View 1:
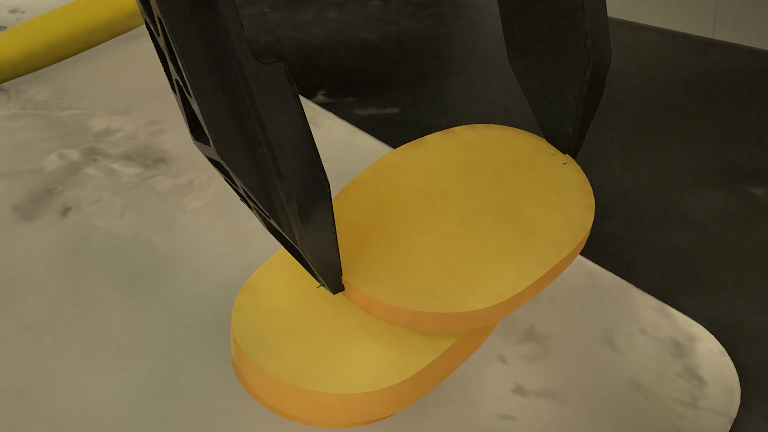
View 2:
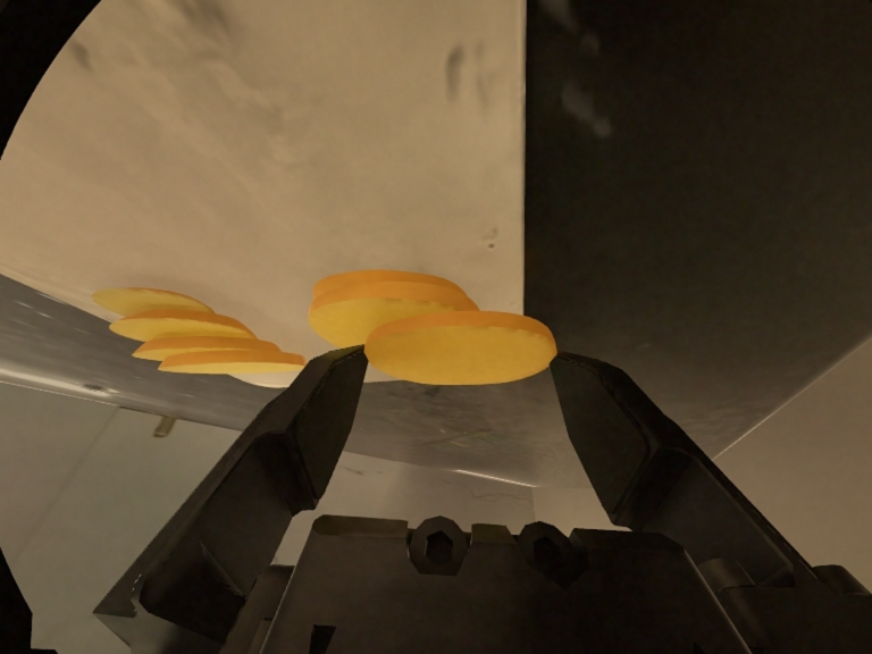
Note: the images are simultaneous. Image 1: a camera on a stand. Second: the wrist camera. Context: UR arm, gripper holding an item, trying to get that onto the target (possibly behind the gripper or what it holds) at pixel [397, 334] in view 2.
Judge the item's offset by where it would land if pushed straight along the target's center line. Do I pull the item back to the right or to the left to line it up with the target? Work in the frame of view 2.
left

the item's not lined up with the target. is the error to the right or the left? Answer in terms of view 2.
to the right

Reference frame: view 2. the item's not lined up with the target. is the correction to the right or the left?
to the left
